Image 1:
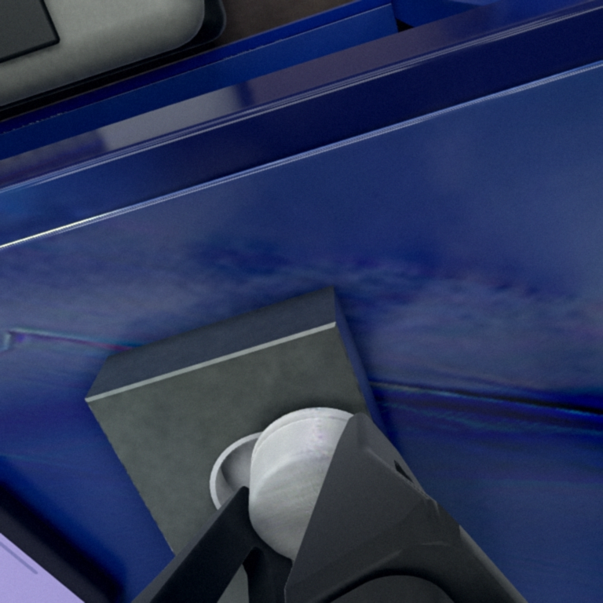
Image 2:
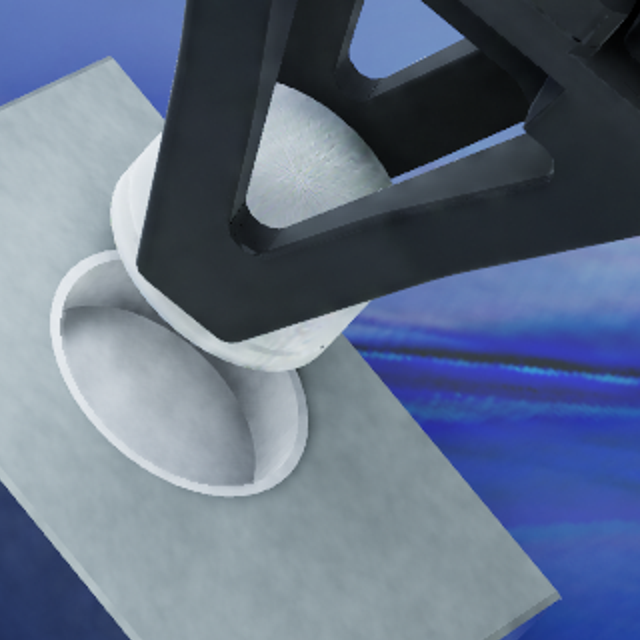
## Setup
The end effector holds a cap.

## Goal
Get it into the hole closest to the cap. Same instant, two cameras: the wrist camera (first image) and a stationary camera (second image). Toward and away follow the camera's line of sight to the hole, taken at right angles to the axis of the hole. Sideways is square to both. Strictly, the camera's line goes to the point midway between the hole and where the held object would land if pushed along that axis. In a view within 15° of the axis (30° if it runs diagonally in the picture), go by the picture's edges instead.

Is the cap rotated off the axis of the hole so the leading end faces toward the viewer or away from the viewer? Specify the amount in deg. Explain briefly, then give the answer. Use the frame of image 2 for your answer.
If it were straight, the cap would be seen about 51° from end-on
It's seen about 52° from end-on
Its back end leans 52 - 51 = 1° away from the viewer, so its leading end points toward the viewer
Final answer: Toward, 1°

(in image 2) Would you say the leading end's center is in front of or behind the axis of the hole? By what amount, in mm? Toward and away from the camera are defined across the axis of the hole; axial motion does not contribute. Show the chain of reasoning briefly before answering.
Image 2: leading end at (224, 261), hole at (180, 371)
Image 1: leading end at (318, 463), hole at (279, 488)
Let g be the gap along the axis, d the offset away from image 2's camera, and s the offset to the right in image 2
s ≈ -4.7 mm
In image 2 it looks 12.8 mm out along the axis: 0.76 g + 0.65 d = 12.8
In image 1 it looks -6.0 mm out along the axis: 0.65 g - 0.45 d + 0.61 s = -6.0
Solving: g = 4.9 mm, d = 14.0 mm
Final answer: Behind, 14.0 mm

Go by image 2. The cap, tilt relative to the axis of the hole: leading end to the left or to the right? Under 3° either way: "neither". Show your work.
Leading end at (224, 261)
10 mm back along its center line: (271, 210)
If it were straight, that would be at (269, 210)
The difference has a component of 1.5 px to the right
At about 8.74 px/mm, that's 1.5 / 8.74 = 0.2 mm
Its back end leans asin(0.2 / 10) = 1° that way, so its leading end points to the left
Final answer: neither
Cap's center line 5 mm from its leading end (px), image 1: (319, 478)
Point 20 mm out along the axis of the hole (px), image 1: (275, 550)
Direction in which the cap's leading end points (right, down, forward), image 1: [-0.01, -0.43, 0.90]
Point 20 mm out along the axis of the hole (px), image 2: (271, 270)
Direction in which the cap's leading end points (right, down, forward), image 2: [-0.54, 0.55, 0.64]
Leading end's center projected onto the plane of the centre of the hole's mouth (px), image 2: (202, 285)
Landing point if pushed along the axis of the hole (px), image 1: (318, 450)
